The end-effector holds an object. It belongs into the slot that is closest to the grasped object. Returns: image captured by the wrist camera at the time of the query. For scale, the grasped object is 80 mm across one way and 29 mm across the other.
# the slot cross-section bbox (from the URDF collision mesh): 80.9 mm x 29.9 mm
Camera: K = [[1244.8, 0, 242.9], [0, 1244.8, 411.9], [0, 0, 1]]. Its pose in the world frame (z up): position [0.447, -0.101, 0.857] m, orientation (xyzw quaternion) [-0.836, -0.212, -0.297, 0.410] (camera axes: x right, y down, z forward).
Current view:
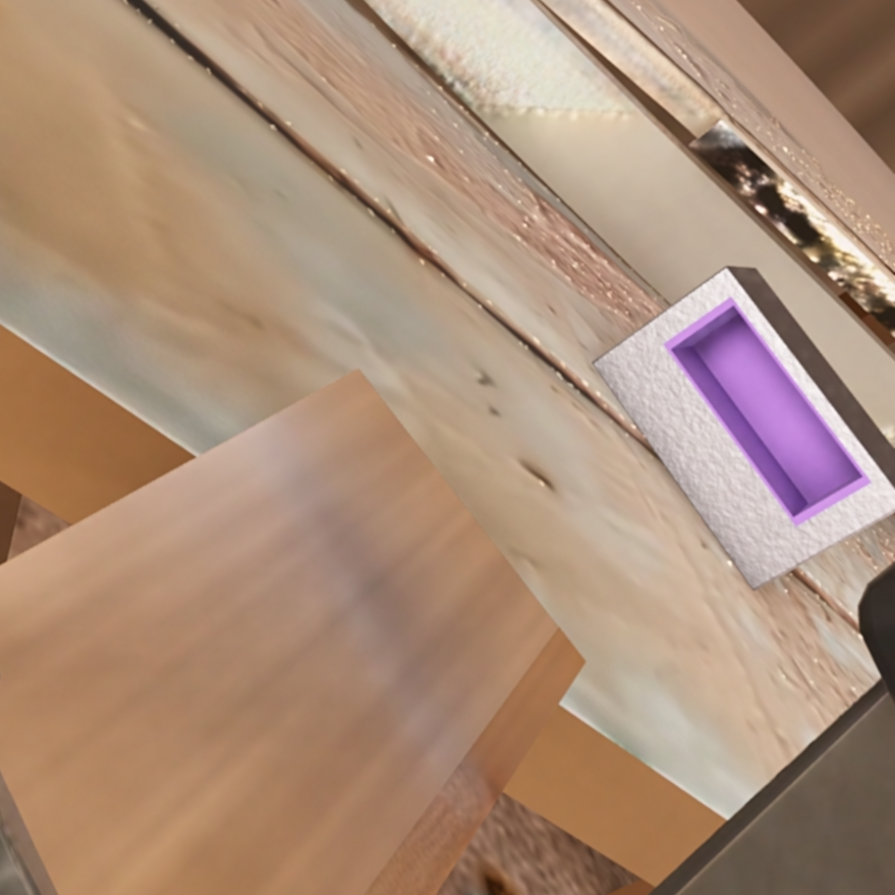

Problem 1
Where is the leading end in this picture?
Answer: [424, 544]
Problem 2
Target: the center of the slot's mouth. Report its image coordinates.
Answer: [763, 410]
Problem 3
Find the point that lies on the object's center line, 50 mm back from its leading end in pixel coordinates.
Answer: [323, 636]
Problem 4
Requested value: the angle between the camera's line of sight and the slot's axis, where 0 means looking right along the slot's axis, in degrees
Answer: 11°
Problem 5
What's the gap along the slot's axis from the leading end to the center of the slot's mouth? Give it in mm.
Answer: Unclear when looking along the axis: about 219 to 273 mm. A look from the side would settle it.
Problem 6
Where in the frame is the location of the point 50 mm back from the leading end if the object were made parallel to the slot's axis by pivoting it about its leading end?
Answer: [314, 589]
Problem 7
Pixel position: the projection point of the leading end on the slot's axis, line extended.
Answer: [526, 512]
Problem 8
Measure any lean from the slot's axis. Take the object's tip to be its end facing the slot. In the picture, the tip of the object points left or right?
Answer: left
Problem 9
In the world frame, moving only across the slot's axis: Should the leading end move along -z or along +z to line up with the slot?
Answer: +z
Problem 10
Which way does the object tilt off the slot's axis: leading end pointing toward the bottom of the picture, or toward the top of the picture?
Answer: up
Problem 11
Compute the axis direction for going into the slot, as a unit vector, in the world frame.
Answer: [0.62, 0.79, 0.00]
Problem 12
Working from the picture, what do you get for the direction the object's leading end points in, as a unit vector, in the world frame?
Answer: [0.48, 0.87, 0.09]
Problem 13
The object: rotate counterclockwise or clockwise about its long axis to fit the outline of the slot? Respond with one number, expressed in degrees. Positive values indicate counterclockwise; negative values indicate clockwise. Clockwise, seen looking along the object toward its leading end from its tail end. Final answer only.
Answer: 0
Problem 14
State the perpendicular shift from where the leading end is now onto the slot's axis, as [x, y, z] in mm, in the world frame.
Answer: [5.2, -4.1, 24.7]
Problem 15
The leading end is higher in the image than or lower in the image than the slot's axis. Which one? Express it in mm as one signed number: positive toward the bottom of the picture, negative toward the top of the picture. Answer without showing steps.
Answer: 9.7
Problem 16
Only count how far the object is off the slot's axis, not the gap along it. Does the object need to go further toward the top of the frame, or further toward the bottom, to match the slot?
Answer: Further toward the top
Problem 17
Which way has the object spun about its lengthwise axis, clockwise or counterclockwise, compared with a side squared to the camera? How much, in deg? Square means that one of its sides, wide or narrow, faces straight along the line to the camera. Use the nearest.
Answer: clockwise, 6°
